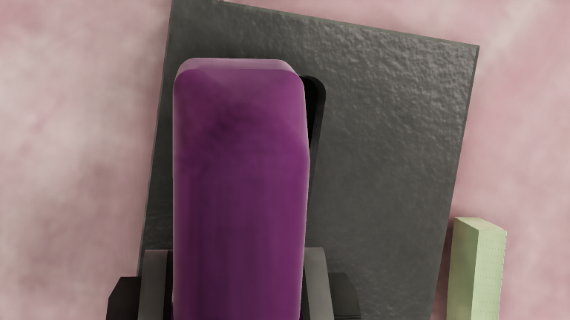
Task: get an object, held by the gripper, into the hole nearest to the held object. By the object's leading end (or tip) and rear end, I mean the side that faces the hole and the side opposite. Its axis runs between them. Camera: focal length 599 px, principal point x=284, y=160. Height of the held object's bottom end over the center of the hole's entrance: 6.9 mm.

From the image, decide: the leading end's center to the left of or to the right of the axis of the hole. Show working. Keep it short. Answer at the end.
Leading end at x=234, y=187, hole at x=251, y=197
Gap along the axis ≈ 6.9 mm
Pushed straight in, it lands at x=232, y=182
Its miss has a component of 18.5 px to the left
Scale that way ≈ 3.85 px/mm
Offset = 18.5 / 3.85 = 4.8 mm
So: Left

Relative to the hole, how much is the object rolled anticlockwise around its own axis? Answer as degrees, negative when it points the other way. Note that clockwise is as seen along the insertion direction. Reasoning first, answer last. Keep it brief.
Across its leading end, its midline runs from x=178, y=187 to x=289, y=187
Matched to the hole, that would run from x=178, y=180 to x=288, y=194
So it's rolled about 7° anticlockwise
So: 7

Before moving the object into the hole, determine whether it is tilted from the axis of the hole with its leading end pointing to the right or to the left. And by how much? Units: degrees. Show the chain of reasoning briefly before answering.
Leading end at x=234, y=187
30 mm back along its center line: x=239, y=237
If it were straight, that would be at x=241, y=211
The difference has a component of 2.4 px to the left
At about 5.02 px/mm, that's 2.4 / 5.02 = 0.5 mm
Its rear end leans asin(0.5 / 30) = 1° that way, so its leading end points to the right
So: 1 deg right

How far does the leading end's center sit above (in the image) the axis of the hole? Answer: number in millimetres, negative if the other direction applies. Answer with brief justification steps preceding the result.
Leading end at x=234, y=187, hole at x=251, y=197
Gap along the axis ≈ 6.9 mm
Pushed straight in, it lands at x=232, y=182
Its miss has a component of 15.4 px toward the top of the picture
Scale that way ≈ 3.78 px/mm
Offset = 15.4 / 3.78 = 4.1 mm
So: 4.1

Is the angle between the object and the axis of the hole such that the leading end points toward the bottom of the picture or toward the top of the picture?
Up

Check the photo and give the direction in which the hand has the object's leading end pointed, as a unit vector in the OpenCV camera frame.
[-0.11, -0.30, 0.95]

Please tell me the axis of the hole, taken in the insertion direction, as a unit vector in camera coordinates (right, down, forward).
[-0.13, -0.12, 0.98]

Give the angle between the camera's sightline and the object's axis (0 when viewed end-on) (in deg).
20
